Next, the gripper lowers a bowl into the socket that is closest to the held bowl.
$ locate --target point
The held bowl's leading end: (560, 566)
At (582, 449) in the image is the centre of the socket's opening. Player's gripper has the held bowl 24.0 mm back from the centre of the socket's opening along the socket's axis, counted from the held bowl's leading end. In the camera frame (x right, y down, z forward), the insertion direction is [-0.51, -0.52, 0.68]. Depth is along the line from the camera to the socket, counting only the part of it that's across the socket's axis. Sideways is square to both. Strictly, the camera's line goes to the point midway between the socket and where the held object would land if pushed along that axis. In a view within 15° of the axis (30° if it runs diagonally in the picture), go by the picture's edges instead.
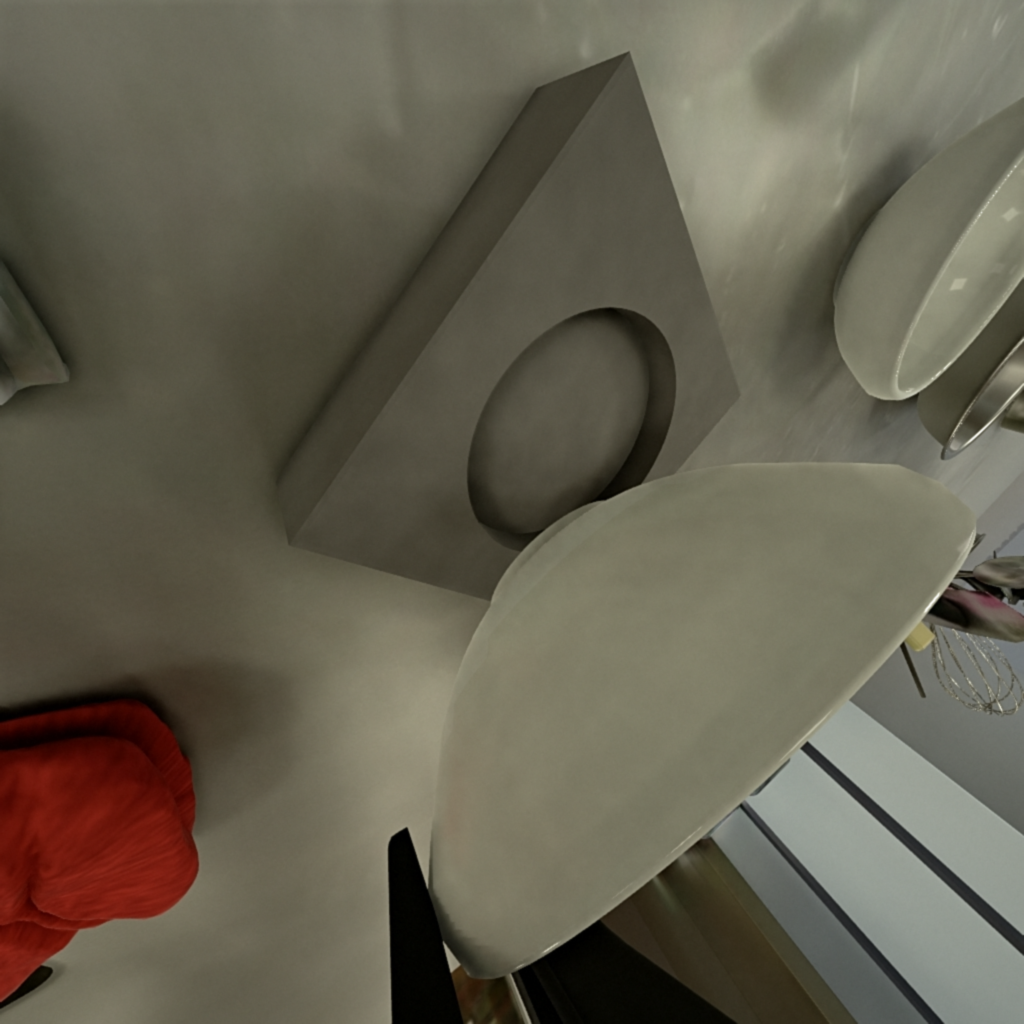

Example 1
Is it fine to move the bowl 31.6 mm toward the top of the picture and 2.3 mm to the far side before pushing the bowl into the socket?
No. Tilt the bowl's back end 3° toward the top of the picture and 11° to the near side, pivoting on its leading end. Then make that move, and guide it straight in.
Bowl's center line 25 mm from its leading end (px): (623, 635)
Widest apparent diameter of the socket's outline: 269 px
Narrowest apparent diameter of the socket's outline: 176 px
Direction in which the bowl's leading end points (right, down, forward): [-0.57, -0.63, 0.53]
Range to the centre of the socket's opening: 13.0 cm
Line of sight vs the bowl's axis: 69°
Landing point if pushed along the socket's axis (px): (516, 521)
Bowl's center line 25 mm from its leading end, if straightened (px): (621, 629)
